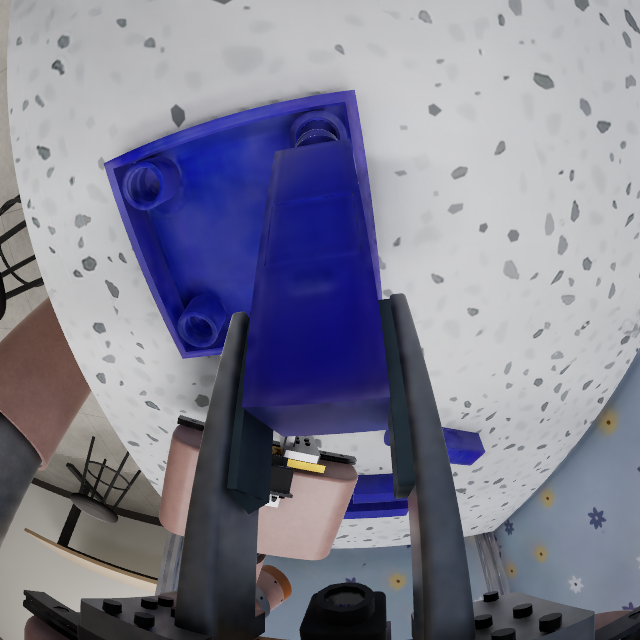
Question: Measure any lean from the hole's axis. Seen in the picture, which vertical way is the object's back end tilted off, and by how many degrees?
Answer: Down, 25°

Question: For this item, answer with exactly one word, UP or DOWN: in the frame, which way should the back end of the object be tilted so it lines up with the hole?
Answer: UP

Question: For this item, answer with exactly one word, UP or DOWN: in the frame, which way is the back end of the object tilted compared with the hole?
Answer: DOWN

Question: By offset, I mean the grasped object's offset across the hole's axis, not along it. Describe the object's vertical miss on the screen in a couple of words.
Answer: Too far down

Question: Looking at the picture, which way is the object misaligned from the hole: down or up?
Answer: Down

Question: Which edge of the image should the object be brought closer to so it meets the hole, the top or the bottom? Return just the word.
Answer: top

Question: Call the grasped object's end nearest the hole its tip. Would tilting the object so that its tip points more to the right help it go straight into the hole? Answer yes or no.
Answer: yes

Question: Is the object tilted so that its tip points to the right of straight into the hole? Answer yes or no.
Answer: no
